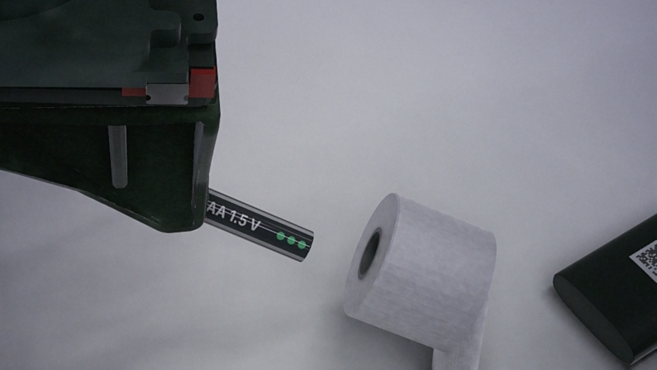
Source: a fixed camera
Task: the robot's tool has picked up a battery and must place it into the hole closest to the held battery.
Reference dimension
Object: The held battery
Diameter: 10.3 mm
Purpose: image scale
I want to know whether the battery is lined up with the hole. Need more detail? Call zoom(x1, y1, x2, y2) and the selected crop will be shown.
zoom(120, 110, 380, 370)
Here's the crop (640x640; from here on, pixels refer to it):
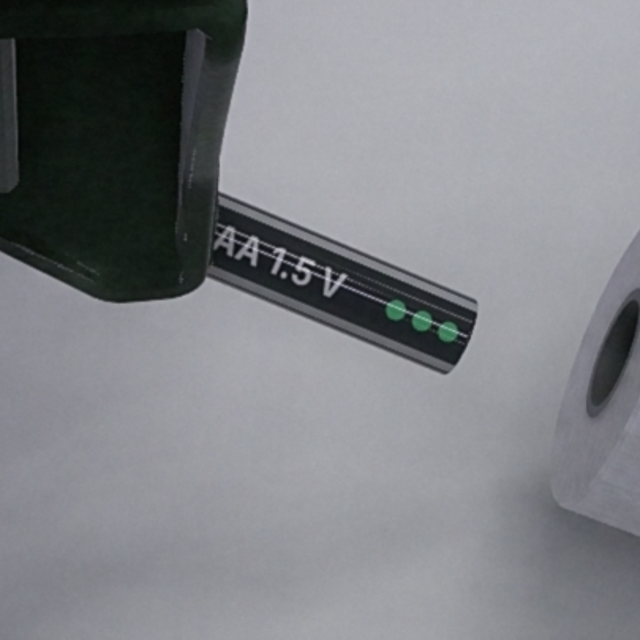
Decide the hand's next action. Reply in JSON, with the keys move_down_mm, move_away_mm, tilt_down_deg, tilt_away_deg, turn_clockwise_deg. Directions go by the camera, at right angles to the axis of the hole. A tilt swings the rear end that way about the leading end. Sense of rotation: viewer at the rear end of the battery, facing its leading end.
{"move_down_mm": -5.2, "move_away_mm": -2.3, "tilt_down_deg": 1, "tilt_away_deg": 3, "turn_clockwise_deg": 0}
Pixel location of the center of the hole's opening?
[615, 352]
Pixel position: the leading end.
[463, 338]
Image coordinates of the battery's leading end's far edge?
[454, 335]
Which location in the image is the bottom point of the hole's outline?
[594, 406]
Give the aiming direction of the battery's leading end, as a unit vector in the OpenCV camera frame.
[0.90, 0.39, 0.22]
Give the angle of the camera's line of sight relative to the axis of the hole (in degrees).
76.5
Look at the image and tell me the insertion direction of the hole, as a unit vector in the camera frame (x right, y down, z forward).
[0.91, 0.36, 0.18]
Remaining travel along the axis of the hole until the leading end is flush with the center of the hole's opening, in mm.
18 mm
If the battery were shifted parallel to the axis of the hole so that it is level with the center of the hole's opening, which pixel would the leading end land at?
[596, 389]
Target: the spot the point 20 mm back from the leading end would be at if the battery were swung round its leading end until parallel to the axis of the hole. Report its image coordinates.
[313, 280]
